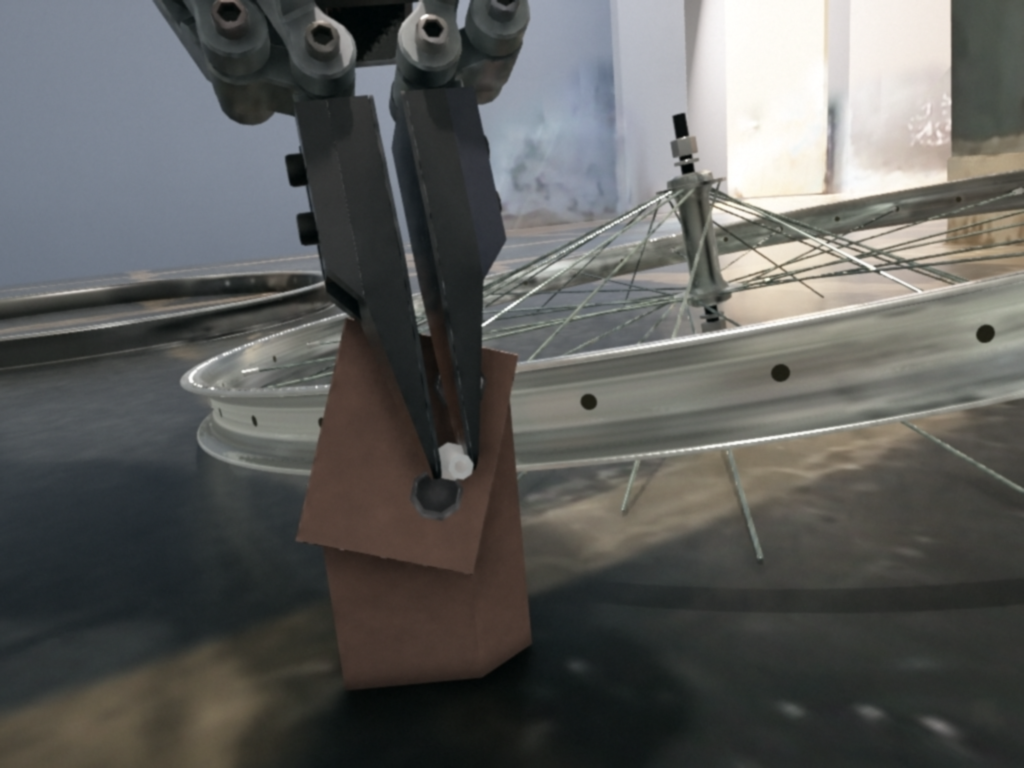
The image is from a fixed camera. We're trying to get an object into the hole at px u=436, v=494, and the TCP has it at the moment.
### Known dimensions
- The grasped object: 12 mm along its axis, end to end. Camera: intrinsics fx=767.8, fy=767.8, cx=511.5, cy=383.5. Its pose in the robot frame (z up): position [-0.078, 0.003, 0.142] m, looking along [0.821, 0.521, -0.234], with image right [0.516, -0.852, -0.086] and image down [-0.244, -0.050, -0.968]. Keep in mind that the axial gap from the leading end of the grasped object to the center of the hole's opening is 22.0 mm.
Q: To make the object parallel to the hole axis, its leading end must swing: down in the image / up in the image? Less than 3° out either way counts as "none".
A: none
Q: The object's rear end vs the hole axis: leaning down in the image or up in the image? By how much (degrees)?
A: Down, 1.0°
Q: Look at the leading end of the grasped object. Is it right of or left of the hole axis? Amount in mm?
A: Right, 2.2 mm
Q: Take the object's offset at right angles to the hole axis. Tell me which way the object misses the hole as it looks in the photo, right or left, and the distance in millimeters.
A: Right, 2.2 millimeters
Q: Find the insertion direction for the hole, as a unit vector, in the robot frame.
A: [0.76, 0.59, -0.27]
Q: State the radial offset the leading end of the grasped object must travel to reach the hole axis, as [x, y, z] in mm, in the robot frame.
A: [-3.4, 1.2, -7.0]
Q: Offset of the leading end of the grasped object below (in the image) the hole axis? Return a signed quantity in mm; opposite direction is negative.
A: -7.6
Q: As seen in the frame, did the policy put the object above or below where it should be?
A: Above
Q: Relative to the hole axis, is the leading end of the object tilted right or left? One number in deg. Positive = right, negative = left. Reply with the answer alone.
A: -7.4
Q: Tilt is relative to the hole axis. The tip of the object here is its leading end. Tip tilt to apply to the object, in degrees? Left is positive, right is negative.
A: -7.4°
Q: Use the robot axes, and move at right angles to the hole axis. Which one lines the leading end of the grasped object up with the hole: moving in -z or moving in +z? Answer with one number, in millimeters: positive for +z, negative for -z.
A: -7.0
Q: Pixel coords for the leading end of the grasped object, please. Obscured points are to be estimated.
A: (449, 460)
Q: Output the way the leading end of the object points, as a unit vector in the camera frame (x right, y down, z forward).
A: [-0.22, 0.03, 0.98]
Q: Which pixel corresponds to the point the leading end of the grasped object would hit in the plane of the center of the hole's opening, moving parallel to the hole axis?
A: (448, 454)
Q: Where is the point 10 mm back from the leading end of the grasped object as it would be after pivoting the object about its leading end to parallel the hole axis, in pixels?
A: (450, 464)
